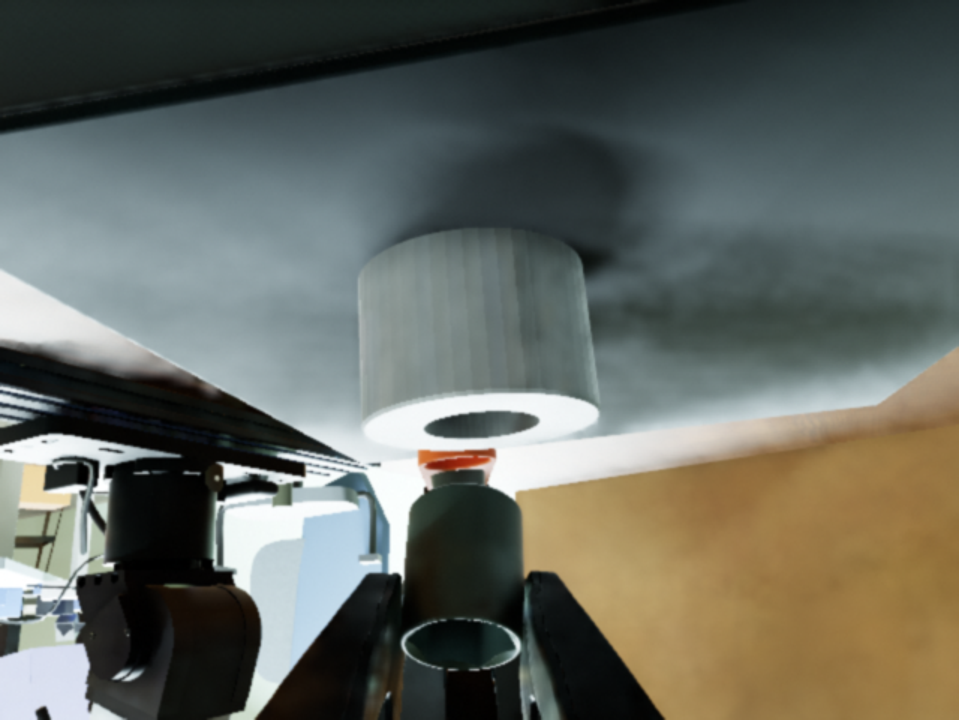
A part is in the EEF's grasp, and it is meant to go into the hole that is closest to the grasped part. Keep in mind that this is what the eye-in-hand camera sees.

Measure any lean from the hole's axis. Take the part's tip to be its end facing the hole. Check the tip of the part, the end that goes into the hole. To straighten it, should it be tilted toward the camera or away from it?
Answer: Toward the camera
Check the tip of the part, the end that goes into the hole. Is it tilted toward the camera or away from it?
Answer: Away from it
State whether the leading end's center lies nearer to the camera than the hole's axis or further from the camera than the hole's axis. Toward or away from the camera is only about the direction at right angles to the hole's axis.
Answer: Nearer
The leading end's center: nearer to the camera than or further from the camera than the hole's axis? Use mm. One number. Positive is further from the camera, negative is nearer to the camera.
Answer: -7.1
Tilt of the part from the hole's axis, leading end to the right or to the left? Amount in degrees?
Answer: Right, 4°
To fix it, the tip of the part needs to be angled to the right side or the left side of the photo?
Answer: It needs to be angled to the left side.
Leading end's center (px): (465, 513)
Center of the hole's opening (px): (481, 425)
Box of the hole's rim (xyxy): [423, 410, 539, 439]
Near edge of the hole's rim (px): (481, 411)
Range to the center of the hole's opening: 11.7 cm
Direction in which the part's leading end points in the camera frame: [0.01, -0.71, 0.70]
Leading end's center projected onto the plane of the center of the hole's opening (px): (459, 416)
